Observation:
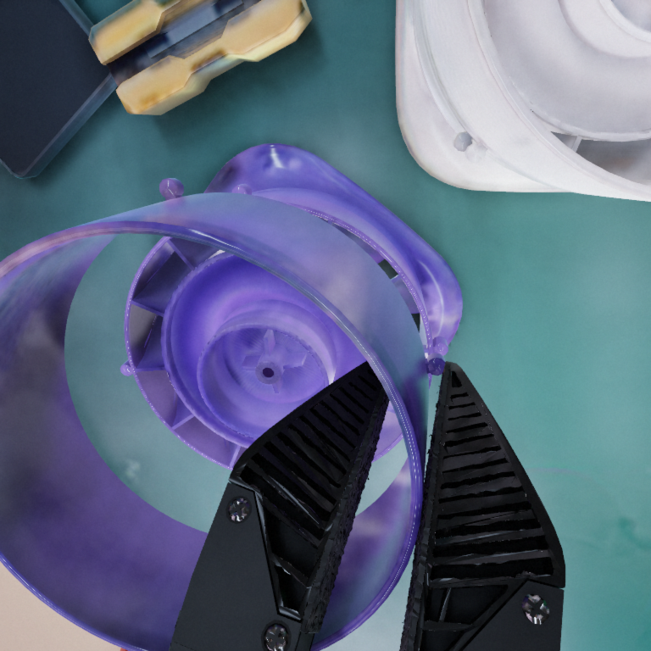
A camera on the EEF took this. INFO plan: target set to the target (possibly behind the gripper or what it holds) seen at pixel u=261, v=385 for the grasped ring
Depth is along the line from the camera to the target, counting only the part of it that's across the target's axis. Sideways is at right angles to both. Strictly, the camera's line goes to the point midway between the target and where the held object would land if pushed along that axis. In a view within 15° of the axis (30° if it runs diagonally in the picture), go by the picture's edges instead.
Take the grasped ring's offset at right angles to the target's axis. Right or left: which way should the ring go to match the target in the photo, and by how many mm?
Right, 7.6 mm
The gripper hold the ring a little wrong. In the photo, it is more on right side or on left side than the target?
Left side
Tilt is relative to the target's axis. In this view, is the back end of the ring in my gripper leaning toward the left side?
Yes
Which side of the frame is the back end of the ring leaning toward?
Left
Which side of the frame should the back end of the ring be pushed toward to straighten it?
Right
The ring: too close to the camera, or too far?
Too close
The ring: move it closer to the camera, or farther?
Farther
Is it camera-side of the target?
Yes.
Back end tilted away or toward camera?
toward
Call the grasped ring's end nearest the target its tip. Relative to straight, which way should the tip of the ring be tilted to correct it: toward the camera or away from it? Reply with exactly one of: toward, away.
toward
